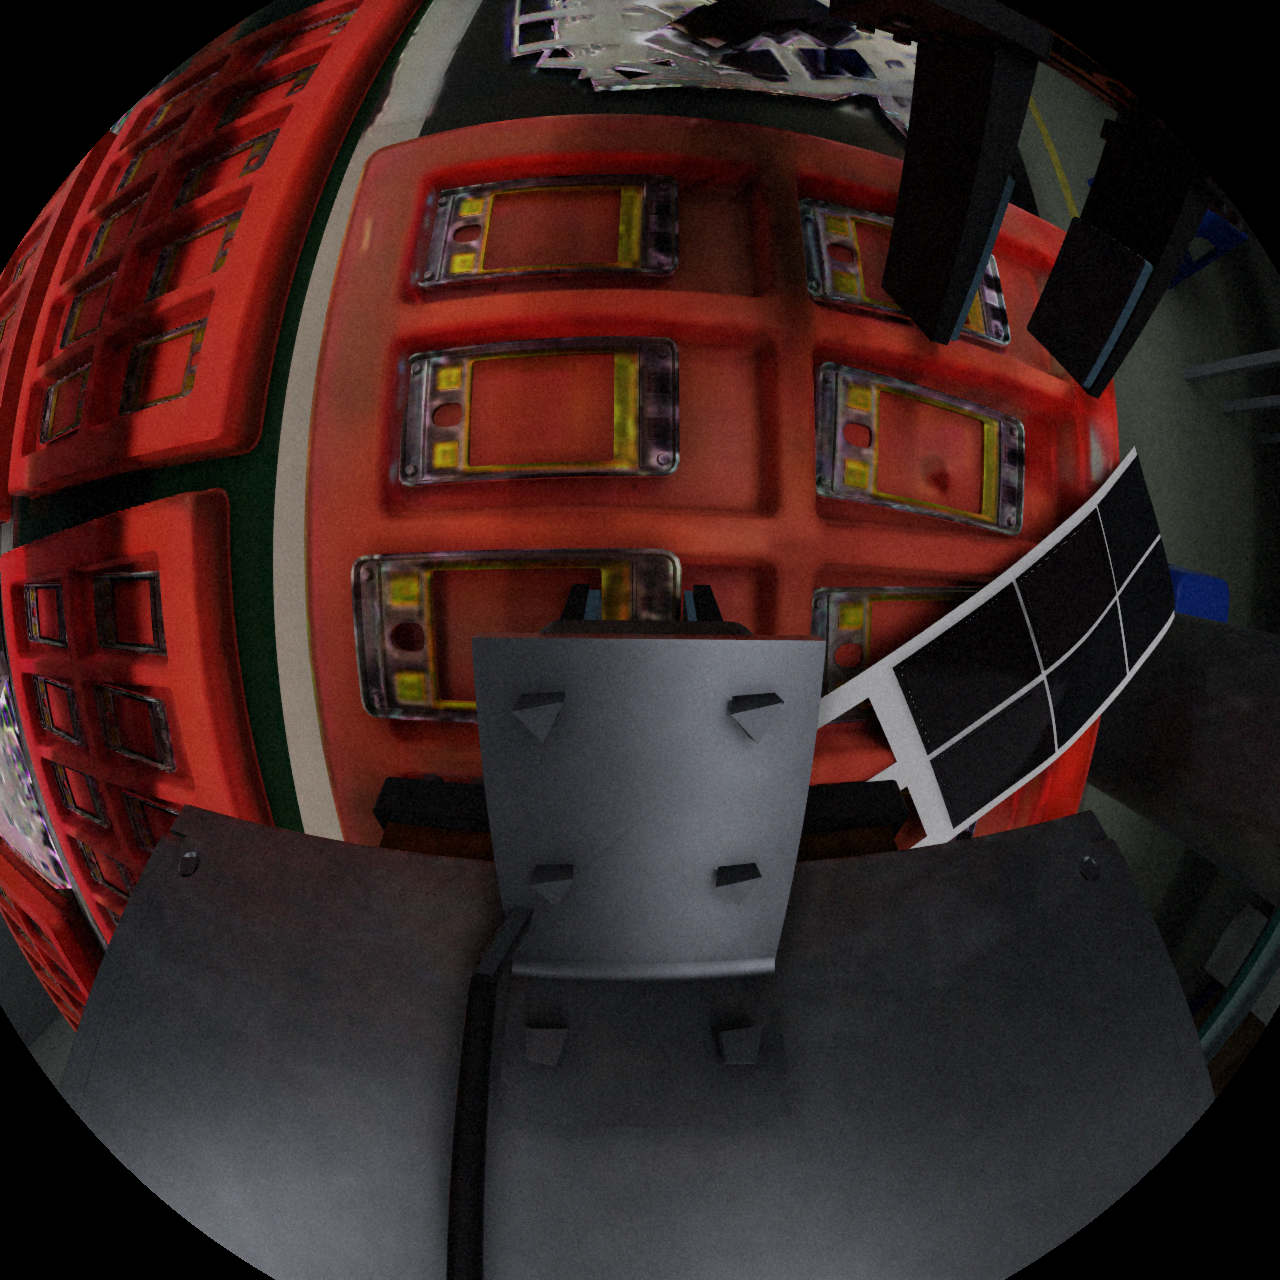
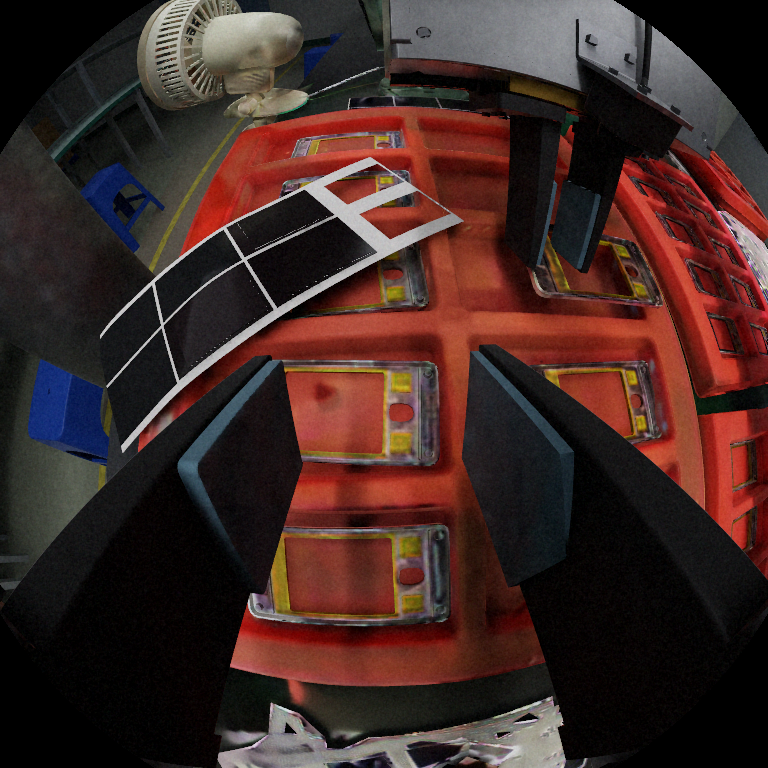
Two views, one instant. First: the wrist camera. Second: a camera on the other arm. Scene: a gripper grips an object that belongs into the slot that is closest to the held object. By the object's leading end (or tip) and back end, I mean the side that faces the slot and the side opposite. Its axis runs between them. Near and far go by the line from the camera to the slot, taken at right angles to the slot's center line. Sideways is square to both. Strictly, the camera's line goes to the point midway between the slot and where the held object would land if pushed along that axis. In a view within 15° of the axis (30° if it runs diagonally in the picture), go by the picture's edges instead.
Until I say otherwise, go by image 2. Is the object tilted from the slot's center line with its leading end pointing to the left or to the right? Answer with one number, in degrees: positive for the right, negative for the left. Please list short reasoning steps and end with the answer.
Leading end at (594, 266)
10 mm back along its center line: (603, 256)
If it were straight, that would be at (603, 256)
The difference has a component of 0.1 px to the right
At about 1.86 px/mm, that's 0.1 / 1.86 = 0.1 mm
Its back end leans asin(0.1 / 10) = 1° that way, so its leading end points to the left
Answer: -1

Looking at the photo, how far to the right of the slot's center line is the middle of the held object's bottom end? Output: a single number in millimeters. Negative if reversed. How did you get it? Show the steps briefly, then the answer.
Leading end at (594, 266), slot at (556, 266)
Gap along the axis ≈ 14.8 mm
Pushed straight in, it lands at (582, 281)
Its miss has a component of 28.9 px to the right
Scale that way ≈ 1.69 px/mm
Offset = 28.9 / 1.69 = 17.1 mm
Answer: 17.1

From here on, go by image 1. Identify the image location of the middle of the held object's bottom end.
(507, 636)

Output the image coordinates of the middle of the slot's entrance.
(569, 657)

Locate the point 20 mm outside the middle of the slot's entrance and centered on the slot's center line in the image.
(560, 672)

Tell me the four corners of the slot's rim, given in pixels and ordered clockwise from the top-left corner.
(379, 556), (777, 554), (764, 754), (394, 745)

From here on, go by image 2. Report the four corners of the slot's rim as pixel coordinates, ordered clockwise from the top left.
(444, 220), (611, 240), (647, 320), (464, 313)

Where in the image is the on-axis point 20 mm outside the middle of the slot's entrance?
(571, 245)

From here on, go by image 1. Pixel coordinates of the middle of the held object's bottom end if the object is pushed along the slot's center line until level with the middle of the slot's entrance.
(519, 628)
